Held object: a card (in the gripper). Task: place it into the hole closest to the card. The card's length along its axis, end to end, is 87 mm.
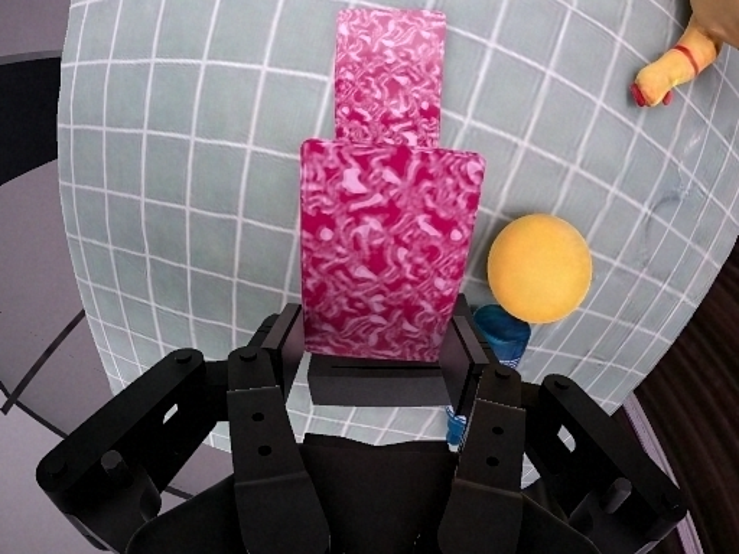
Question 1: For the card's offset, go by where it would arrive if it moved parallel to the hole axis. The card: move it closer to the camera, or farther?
Farther

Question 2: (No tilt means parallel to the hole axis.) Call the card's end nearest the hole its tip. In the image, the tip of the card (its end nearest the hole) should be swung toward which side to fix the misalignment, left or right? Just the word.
right

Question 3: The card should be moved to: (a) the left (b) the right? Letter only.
b

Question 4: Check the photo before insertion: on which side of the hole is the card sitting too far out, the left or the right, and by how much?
The left, 7.7 mm
